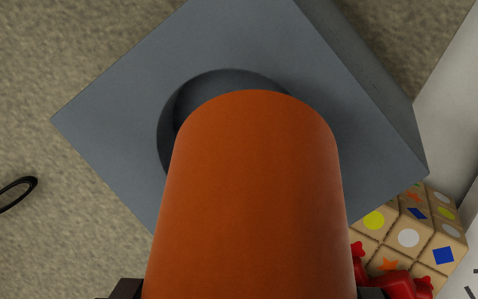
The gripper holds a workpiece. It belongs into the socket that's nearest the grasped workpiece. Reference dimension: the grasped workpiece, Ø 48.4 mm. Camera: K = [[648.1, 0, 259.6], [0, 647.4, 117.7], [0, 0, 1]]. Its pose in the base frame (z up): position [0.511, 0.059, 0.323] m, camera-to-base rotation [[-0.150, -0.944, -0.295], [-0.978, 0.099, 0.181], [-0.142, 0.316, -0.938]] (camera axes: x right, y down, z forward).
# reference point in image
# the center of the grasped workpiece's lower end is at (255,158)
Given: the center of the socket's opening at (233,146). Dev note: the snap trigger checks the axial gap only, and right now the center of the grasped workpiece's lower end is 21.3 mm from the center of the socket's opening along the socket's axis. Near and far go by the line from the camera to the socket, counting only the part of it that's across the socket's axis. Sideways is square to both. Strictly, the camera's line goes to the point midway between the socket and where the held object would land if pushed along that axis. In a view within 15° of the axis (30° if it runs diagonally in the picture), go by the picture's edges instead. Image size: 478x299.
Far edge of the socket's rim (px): (205,210)
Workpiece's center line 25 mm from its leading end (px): (253,215)
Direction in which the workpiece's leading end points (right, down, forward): [0.02, -0.55, 0.84]
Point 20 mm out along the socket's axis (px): (221,169)
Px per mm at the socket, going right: 3.0
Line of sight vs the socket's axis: 24°
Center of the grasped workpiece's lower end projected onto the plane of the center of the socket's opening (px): (265,133)
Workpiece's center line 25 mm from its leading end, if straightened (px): (241,194)

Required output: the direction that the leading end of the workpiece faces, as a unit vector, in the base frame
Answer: [0.27, 0.08, -0.96]

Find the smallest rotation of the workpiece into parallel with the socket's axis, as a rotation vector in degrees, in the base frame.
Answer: [-5, 16, 0]

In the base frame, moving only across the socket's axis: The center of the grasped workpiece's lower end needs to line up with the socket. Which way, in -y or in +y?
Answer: +y

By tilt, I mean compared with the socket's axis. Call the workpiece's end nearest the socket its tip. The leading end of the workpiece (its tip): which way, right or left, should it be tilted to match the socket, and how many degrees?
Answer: Right, 12°

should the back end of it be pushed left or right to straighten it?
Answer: left

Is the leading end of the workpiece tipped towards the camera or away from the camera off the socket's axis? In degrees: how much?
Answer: 11° towards

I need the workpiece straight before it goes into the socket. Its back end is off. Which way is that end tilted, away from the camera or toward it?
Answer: Away from the camera.

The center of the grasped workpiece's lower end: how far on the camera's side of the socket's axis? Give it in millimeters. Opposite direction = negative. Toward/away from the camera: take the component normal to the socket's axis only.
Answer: 8.6

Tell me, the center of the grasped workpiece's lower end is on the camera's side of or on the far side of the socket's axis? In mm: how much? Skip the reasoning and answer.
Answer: 8.6 mm to the camera's side

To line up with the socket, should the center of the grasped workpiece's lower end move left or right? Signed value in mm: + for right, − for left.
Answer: -7.8
